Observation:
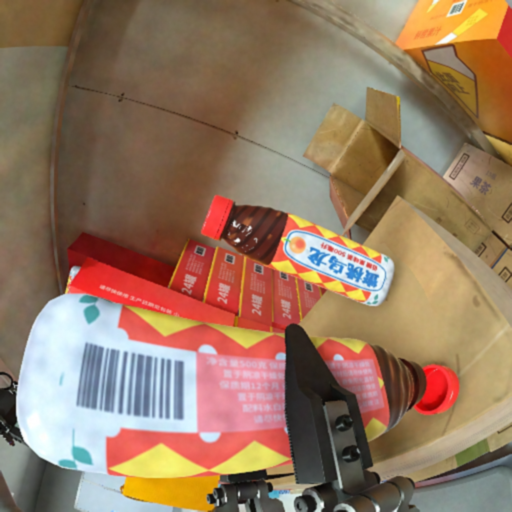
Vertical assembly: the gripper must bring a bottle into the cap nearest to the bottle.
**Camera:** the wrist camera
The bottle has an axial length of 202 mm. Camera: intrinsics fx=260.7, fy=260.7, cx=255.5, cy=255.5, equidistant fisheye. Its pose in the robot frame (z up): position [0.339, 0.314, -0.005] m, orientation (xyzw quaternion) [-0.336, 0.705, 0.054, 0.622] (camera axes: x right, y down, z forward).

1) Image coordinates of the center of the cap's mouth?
(429, 389)

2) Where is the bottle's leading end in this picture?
(405, 384)

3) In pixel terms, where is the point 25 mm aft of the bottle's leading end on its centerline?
(385, 388)

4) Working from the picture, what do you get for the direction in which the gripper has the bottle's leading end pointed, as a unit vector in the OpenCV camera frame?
[0.89, 0.22, 0.39]

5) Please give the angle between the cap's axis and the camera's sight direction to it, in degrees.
33

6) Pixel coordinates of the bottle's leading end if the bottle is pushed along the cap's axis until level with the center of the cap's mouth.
(429, 385)

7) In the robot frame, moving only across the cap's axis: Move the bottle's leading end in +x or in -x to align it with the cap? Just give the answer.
-x

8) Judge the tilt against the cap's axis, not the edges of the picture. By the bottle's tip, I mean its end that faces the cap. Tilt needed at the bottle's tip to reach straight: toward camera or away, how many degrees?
Toward, 7°

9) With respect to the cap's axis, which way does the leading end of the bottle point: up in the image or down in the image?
up

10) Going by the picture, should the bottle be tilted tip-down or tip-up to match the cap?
tip-down

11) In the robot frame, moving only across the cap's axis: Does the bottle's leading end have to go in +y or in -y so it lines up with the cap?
+y

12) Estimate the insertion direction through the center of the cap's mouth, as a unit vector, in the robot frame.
[0.00, 0.00, -1.00]

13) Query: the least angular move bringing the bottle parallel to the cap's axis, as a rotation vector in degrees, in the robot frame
[0, 12, 0]

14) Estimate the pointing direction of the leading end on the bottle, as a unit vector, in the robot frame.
[0.21, 0.00, -0.98]

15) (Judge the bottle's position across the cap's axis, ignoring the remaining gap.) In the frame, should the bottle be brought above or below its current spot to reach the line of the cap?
Below

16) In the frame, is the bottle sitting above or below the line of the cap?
Above

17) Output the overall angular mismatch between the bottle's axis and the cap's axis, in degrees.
12
